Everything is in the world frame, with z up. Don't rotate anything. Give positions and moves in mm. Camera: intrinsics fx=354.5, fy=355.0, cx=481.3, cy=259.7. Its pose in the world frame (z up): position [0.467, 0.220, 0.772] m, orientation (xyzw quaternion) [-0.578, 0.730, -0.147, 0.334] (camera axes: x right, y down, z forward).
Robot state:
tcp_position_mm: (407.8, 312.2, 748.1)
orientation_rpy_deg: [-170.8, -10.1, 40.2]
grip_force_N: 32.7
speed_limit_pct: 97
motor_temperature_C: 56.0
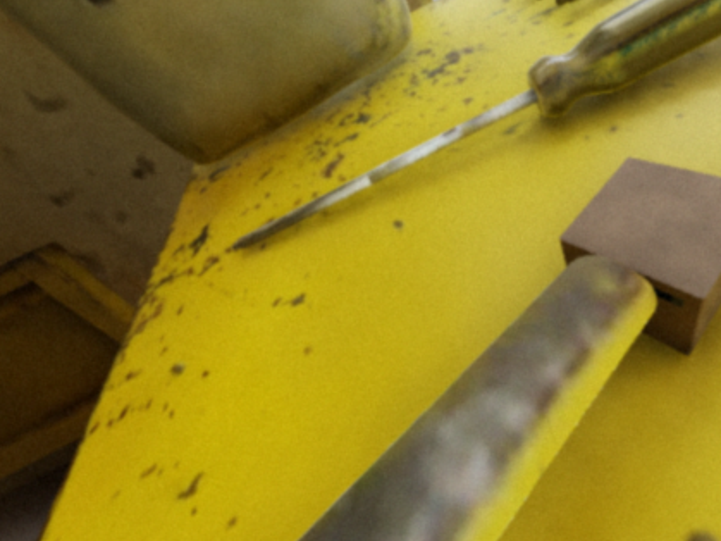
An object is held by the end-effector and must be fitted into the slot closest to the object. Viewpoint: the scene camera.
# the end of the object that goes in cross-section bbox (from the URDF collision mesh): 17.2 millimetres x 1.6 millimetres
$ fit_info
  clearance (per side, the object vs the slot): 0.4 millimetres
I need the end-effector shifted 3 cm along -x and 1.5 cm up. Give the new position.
(377.8, 312.2, 763.1)
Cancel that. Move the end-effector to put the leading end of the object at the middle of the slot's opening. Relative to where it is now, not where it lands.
(1.8, -1.3, -7.1)
